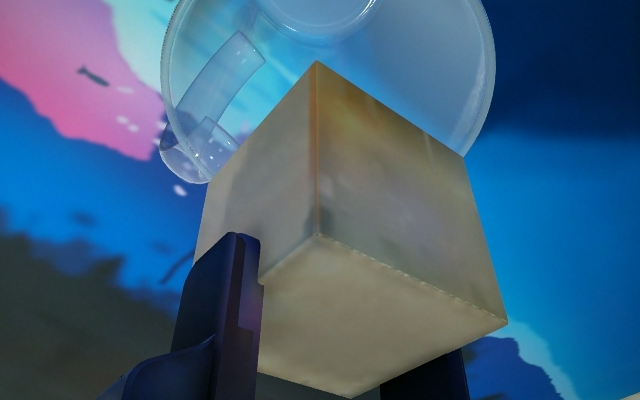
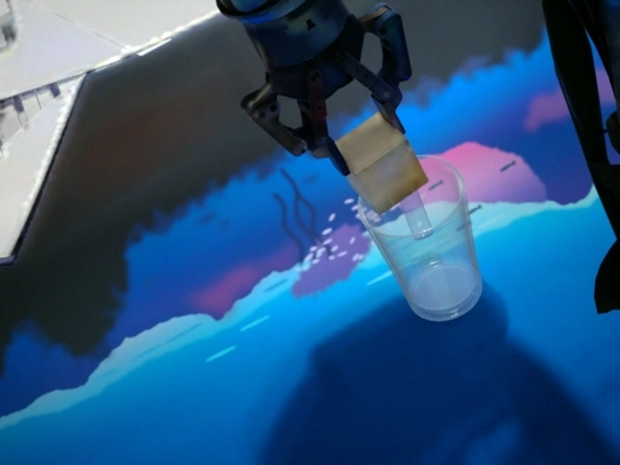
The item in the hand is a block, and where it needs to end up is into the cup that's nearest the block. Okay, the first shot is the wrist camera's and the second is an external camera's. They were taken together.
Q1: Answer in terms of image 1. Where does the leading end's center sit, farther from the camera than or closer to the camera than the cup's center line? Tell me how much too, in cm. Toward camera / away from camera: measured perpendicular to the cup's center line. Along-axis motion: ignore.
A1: farther, 1.50 cm
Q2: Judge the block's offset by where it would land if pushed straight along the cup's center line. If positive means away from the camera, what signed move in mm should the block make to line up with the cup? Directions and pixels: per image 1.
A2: -15.0 mm
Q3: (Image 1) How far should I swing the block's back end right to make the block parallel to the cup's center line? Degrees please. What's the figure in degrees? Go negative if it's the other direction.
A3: 1
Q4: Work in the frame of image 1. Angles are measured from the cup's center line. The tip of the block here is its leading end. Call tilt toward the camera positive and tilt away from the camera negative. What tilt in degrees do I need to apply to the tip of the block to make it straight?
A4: -8°
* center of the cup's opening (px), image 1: [328, 102]
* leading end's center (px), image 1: [332, 169]
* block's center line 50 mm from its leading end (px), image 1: [339, 336]
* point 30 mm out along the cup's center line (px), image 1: [333, 167]
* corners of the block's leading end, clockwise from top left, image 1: [316, 57], [463, 156], [344, 246], [207, 182]
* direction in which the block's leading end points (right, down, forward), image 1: [-0.01, -0.74, 0.67]
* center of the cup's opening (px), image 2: [410, 194]
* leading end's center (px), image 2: [390, 184]
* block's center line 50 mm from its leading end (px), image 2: [367, 142]
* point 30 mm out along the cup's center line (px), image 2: [401, 170]
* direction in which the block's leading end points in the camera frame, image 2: [0.40, 0.67, 0.62]
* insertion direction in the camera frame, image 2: [0.29, 0.65, 0.71]
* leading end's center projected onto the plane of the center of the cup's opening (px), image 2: [393, 193]
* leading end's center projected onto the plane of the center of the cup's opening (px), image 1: [331, 148]
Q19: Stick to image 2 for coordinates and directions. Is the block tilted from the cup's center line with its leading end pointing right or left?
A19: right
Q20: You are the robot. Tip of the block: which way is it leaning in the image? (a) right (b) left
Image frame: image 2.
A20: a
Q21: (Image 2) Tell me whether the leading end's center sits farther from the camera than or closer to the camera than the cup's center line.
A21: farther
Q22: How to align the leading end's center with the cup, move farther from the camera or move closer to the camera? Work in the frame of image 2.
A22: closer
